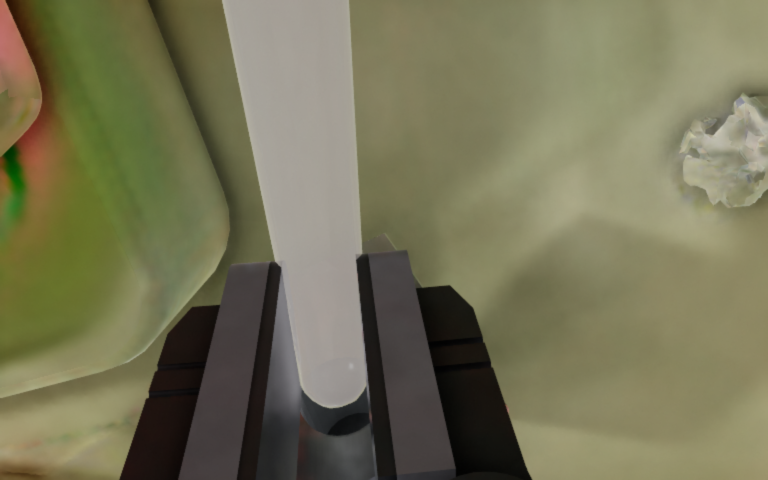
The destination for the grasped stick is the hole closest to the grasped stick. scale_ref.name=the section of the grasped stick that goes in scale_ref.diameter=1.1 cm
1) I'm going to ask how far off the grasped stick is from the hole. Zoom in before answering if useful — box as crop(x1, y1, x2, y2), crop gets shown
crop(100, 30, 550, 480)
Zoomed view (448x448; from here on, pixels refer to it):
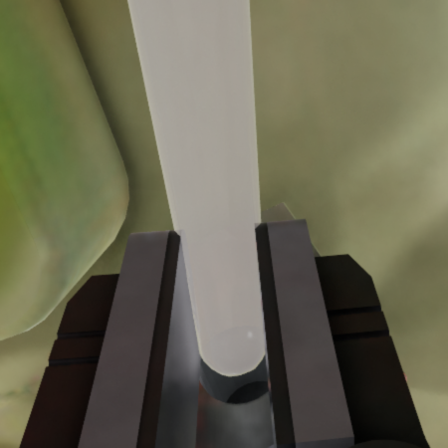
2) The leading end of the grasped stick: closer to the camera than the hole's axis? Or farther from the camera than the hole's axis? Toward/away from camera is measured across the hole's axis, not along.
closer
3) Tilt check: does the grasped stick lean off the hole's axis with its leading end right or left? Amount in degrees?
left, 10°
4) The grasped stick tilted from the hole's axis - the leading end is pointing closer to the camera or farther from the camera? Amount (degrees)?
closer, 19°
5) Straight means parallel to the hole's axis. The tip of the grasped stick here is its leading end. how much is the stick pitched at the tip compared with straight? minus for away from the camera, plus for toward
+19°
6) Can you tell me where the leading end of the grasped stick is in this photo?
(236, 367)
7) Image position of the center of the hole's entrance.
(240, 363)
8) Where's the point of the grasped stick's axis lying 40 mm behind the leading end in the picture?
(204, 104)
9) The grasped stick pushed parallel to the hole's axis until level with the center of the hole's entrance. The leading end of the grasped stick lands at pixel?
(244, 387)
